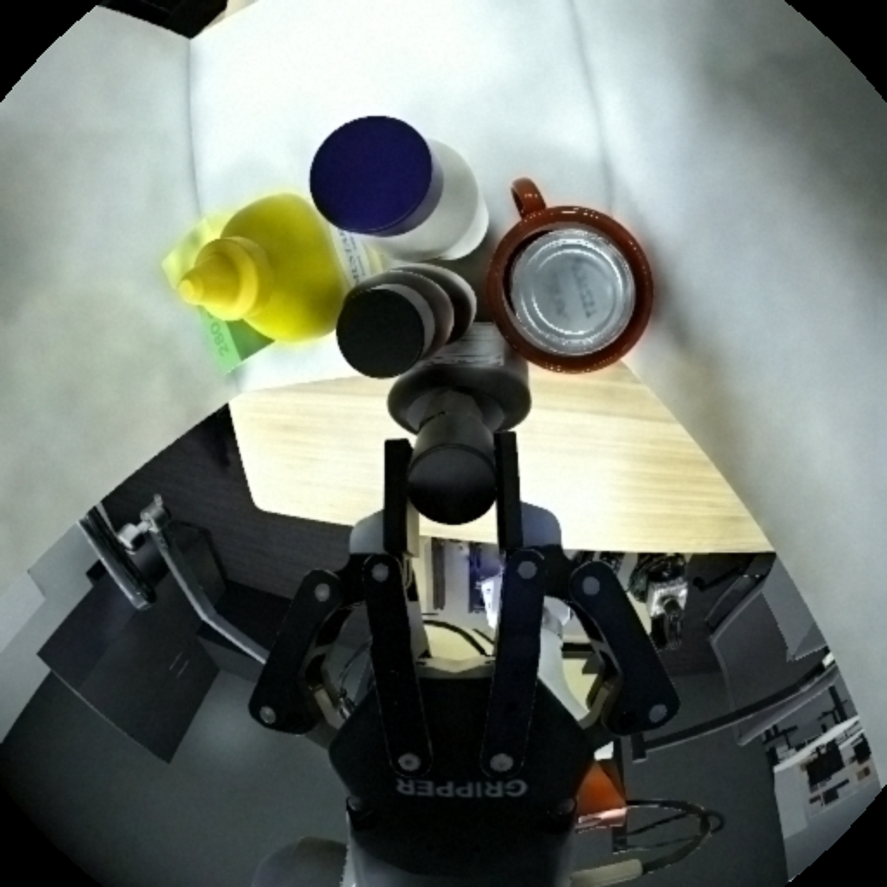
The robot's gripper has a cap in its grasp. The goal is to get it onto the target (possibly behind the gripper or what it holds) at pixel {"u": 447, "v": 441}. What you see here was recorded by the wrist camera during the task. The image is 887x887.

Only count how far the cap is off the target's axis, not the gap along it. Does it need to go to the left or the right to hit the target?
left

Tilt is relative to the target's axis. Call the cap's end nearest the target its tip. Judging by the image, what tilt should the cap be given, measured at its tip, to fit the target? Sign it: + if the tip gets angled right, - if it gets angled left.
4°

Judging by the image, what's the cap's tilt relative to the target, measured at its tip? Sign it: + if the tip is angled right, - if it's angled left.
-4°

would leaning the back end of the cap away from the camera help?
yes
